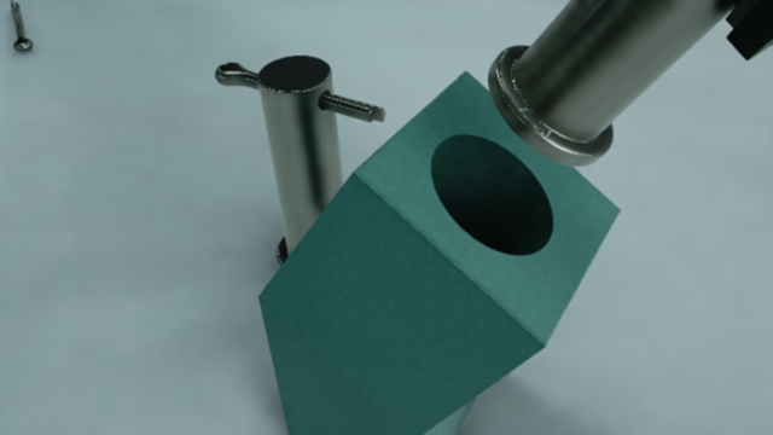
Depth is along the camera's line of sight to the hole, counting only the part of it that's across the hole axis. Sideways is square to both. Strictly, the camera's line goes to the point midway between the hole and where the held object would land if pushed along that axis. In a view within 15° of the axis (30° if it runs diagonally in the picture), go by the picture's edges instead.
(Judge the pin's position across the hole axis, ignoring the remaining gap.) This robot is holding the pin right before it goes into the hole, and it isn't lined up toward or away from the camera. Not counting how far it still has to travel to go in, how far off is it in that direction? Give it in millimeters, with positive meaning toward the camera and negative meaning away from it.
-4 mm
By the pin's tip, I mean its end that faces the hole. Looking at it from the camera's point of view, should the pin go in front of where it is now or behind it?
front
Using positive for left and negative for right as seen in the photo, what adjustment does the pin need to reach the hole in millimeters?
-4 mm
